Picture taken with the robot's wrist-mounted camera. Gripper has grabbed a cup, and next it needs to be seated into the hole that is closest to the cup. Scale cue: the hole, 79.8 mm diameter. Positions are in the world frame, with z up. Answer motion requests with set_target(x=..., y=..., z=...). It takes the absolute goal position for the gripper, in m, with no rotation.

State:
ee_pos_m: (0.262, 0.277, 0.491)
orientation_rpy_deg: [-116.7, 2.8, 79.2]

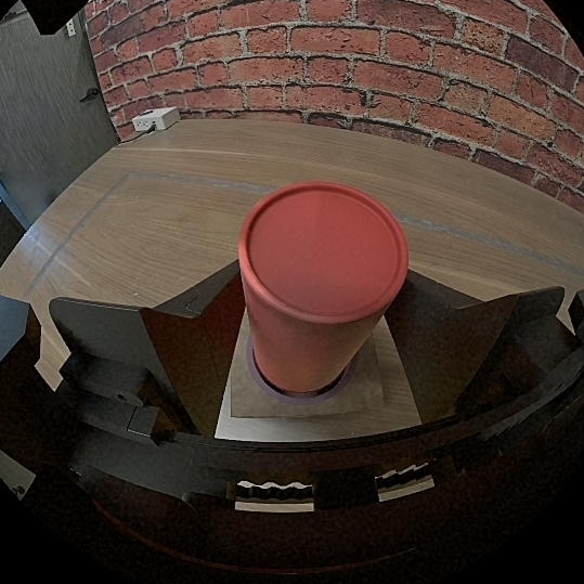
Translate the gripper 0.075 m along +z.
set_target(x=0.262, y=0.277, z=0.566)
